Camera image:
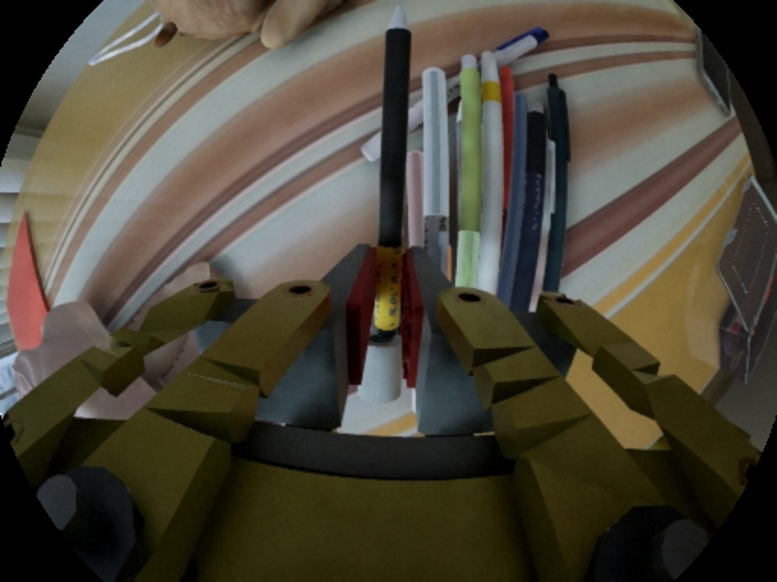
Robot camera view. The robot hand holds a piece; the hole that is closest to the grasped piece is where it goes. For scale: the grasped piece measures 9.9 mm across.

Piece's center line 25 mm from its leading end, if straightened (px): (388, 277)
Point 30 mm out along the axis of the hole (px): (383, 269)
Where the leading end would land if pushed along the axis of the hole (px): (386, 337)
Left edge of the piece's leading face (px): (376, 334)
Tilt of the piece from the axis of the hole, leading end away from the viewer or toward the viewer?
Away
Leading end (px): (386, 334)
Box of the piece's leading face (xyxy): [376, 329, 396, 340]
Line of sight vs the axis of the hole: 70.7°
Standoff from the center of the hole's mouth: 1.3 mm
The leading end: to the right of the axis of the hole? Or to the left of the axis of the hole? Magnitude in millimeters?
Right, 2.3 mm
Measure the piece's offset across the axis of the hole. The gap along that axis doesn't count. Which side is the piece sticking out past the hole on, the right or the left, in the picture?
right
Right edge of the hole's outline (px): (393, 339)
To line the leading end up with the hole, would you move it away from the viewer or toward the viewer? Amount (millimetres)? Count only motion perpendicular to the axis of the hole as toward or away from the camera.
Toward, 1.7 mm
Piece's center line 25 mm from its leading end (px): (388, 282)
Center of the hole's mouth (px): (381, 338)
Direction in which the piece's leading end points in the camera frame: [-0.04, 0.90, 0.43]
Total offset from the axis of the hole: 2.9 mm
